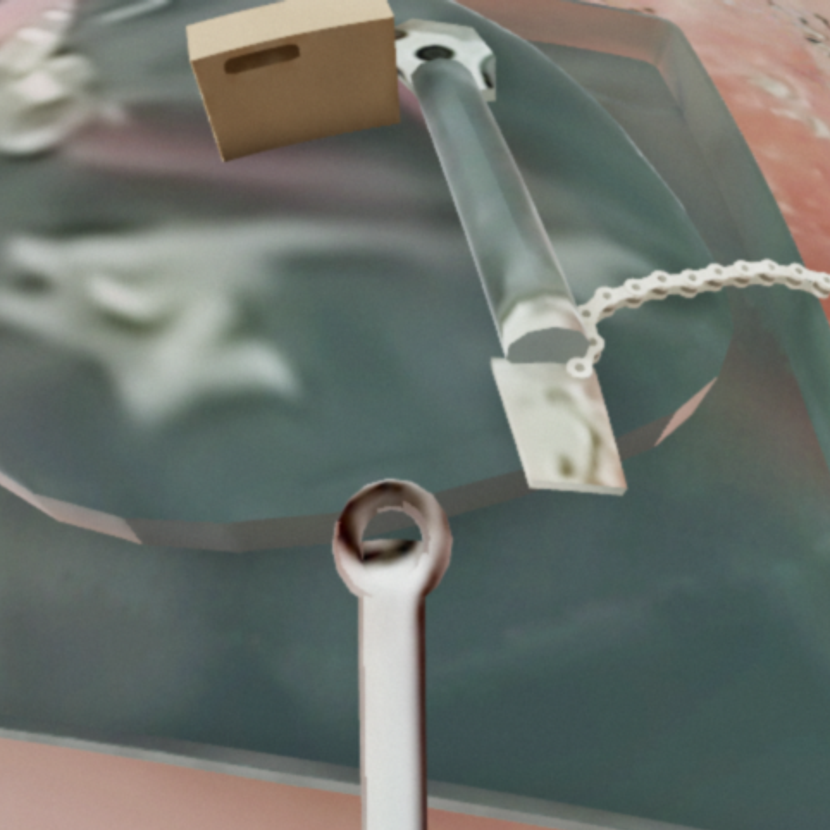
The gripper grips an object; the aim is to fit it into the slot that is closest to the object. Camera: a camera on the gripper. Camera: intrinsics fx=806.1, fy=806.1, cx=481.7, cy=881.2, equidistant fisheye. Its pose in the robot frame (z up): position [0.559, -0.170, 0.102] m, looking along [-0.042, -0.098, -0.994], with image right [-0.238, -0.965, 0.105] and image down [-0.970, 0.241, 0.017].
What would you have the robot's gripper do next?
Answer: Tilt the object's back end 13° right and 11° toward the camera, pivoting on its leading end. Shift the object 7.6 mm left and 13.3 mm away from the camera. Then guide it straight in.
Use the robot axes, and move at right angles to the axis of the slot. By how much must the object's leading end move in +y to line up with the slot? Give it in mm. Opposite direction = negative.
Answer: +6.4
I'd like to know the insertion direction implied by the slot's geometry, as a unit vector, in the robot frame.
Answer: [1.00, 0.00, 0.00]
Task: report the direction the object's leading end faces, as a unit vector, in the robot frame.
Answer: [0.95, -0.21, 0.21]
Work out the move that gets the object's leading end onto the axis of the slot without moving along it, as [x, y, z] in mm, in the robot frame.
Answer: [0.0, 6.4, -13.9]
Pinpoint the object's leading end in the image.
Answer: (391, 478)
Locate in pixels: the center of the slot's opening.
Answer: (262, 58)
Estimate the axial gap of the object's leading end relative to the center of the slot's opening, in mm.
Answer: 202.2
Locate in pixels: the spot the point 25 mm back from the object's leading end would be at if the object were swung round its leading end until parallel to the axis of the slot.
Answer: (416, 578)
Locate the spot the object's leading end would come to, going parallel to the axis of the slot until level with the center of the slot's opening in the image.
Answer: (277, 26)
